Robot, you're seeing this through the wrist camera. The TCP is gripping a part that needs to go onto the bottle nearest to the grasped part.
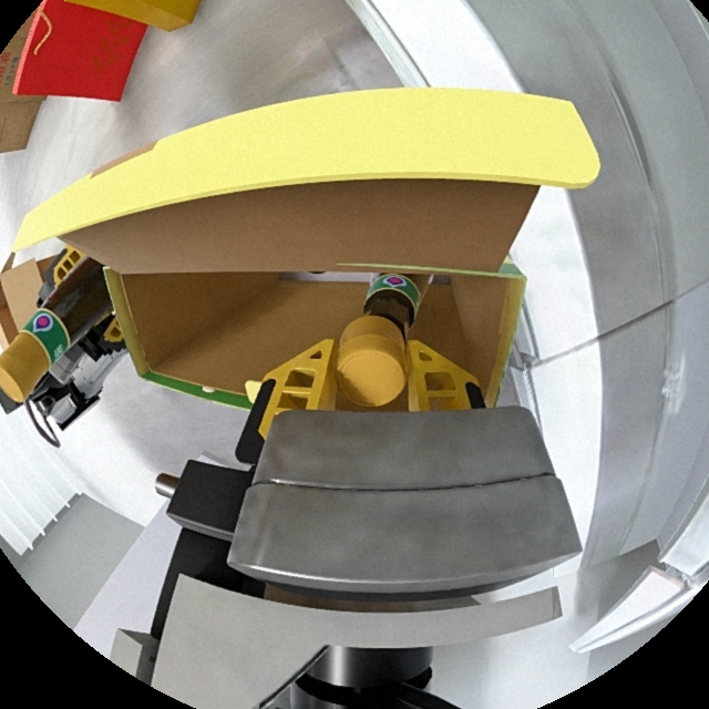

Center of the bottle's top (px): (382, 335)
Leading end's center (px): (372, 344)
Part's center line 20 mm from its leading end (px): (370, 363)
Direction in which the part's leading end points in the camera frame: [0.05, -0.32, 0.95]
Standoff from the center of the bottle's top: 13 mm
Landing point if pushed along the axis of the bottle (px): (376, 334)
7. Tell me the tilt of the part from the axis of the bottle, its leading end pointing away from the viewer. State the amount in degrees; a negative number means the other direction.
5
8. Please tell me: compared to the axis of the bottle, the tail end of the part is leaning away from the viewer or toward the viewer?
Toward
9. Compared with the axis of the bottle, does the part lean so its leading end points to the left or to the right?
Left
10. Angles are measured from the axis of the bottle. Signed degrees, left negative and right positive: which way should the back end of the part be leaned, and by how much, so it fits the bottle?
-8°
